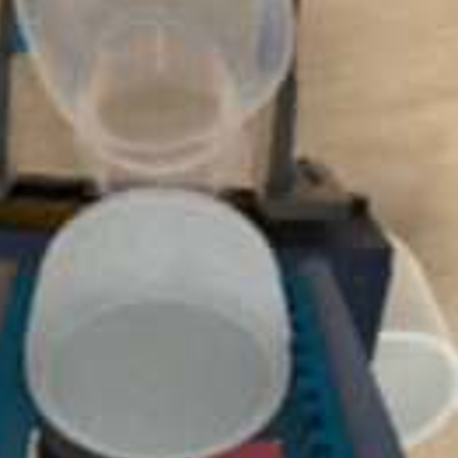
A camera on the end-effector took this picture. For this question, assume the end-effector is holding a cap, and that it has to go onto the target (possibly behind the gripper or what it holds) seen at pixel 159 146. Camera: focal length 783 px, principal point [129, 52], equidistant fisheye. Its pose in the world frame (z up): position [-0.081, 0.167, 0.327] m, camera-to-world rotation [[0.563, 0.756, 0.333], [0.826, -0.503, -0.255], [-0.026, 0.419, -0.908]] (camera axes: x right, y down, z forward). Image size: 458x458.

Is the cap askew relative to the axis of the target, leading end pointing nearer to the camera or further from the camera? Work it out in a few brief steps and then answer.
If it were straight, the cap would be seen about 41° from end-on
It's seen about 36° from end-on
Its back end leans 41 - 36 = 5° nearer to the camera, so its leading end points further from the camera
=> further

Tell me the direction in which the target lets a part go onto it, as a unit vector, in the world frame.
[0.00, 0.00, -1.00]

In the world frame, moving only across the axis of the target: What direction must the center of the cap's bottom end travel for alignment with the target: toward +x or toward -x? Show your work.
Move to the right ≈ 0.3 mm, along [0.54, 0.84, 0.00]
Move further from the camera ≈ -7.4 mm, along [0.84, -0.54, 0.00]
x: 0.3 × 0.54 + -7.4 × 0.84 = -6.1 mm
=> -x

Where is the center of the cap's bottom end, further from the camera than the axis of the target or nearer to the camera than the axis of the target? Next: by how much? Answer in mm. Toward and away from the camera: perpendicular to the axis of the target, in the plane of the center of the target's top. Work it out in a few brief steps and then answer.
Leading end at [159, 279], target at [159, 146]
Gap along the axis ≈ 23.7 mm
Pushed straight on, it lands at [158, 185]
Its miss has a component of 38.2 px further from the camera
Scale that way ≈ 5.13 px/mm
Offset = 38.2 / 5.13 = 7.4 mm
=> 7.4 mm further

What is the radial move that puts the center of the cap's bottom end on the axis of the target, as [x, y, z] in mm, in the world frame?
[-6.1, 4.3, 0.0]

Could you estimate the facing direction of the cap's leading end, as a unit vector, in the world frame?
[0.08, -0.05, -1.00]

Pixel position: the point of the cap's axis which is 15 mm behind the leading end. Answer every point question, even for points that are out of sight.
[159, 348]

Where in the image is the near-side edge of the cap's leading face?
[158, 181]

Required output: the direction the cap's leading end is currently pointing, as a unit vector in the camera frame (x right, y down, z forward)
[0.03, -0.33, 0.94]

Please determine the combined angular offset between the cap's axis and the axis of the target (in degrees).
5
